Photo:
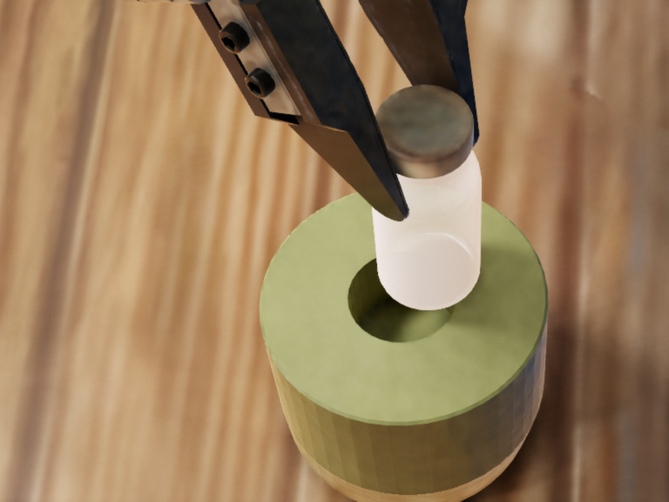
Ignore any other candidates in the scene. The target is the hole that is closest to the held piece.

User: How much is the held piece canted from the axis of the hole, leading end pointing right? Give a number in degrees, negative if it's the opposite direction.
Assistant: -1
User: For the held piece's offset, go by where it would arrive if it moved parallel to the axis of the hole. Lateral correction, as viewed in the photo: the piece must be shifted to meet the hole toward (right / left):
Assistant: Left
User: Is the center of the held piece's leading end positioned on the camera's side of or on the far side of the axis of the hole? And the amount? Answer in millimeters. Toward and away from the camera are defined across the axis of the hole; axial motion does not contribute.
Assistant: far side, 4 mm
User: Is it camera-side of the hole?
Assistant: No.
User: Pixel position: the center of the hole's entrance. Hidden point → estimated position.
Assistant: (402, 295)
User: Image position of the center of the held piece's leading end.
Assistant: (428, 270)
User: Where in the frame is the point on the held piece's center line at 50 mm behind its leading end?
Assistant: (423, 126)
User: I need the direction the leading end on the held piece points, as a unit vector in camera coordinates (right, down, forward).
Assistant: [0.08, 0.58, 0.81]
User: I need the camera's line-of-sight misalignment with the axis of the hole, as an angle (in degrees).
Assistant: 34°
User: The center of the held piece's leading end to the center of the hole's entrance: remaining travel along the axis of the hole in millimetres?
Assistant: 3 mm
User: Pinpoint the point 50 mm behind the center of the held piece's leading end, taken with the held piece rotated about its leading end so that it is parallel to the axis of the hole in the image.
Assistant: (417, 125)
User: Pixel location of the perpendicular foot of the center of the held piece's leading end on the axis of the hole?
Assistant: (401, 288)
